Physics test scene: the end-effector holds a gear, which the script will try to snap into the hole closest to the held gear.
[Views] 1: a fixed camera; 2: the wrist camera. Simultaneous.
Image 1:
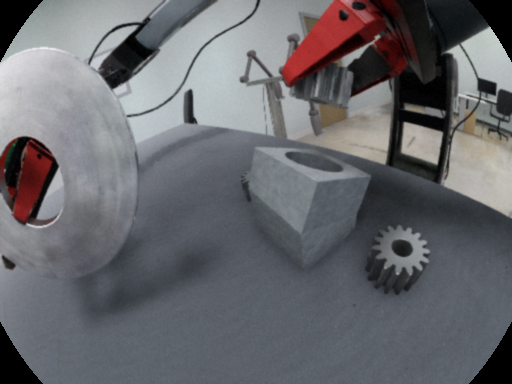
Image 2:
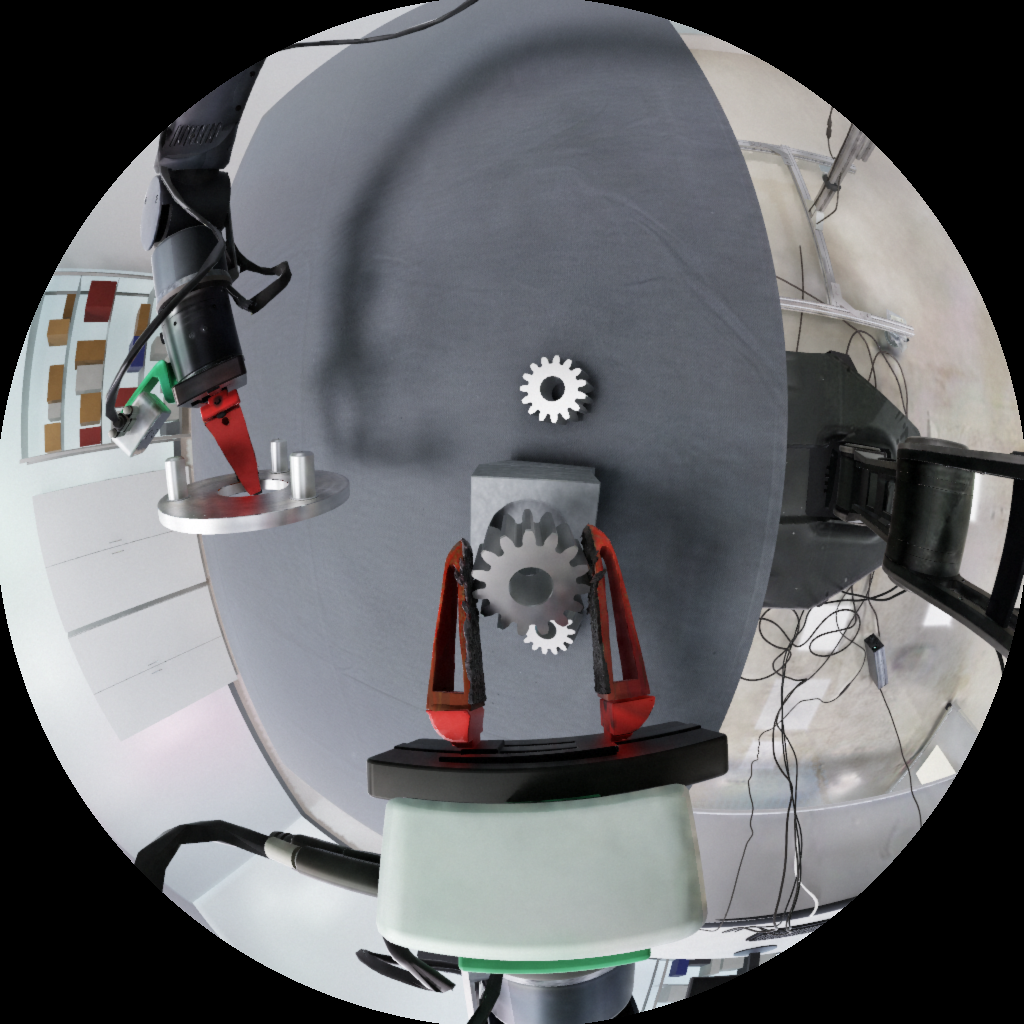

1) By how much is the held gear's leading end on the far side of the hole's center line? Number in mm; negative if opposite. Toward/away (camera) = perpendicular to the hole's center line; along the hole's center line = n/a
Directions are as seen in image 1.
+5

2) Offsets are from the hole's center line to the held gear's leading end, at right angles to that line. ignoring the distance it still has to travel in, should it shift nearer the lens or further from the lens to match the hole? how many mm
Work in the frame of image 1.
nearer the lens, 5 mm

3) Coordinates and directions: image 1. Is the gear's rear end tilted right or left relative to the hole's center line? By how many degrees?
Left, 1°

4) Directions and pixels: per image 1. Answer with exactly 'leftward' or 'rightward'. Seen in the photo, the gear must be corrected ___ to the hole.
rightward

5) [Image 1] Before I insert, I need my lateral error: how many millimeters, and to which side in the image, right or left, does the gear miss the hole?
6 mm, left
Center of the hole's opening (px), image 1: (314, 160)
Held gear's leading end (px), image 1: (318, 101)
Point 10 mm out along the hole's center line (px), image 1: (317, 147)
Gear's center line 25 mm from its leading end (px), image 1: (324, 68)
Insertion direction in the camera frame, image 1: [-0.15, 0.89, 0.43]
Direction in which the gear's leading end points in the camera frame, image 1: [-0.15, 0.90, 0.40]
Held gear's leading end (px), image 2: (529, 558)
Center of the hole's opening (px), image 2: (527, 538)
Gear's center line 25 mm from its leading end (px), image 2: (531, 587)
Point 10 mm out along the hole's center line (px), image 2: (528, 546)
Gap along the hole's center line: 42 mm
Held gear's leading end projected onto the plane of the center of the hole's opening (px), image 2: (528, 524)
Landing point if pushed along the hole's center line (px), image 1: (306, 157)
